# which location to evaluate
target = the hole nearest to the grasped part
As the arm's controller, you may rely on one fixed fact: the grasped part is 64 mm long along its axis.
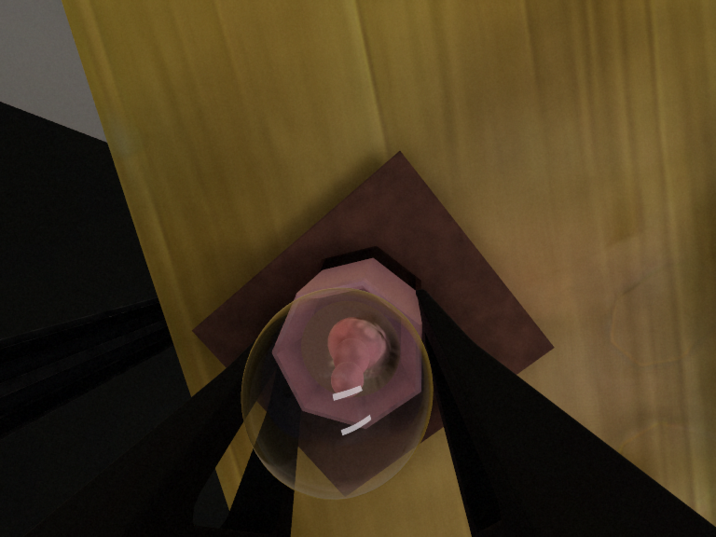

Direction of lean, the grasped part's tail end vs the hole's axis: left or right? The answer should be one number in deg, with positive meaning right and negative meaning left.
-5

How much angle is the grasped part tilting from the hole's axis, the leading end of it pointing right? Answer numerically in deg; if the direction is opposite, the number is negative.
5

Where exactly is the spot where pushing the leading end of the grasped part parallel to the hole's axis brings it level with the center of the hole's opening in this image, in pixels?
(361, 314)

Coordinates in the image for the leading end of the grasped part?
(361, 315)

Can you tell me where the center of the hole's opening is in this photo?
(363, 308)

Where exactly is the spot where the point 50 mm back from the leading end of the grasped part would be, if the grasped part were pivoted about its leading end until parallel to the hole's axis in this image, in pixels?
(357, 389)

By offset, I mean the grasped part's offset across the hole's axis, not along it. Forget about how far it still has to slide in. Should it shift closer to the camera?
Yes

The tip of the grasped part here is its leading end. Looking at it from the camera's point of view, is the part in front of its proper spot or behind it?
behind

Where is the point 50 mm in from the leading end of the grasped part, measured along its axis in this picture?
(334, 387)

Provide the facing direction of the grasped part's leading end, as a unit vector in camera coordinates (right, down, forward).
[0.12, -0.11, 0.99]
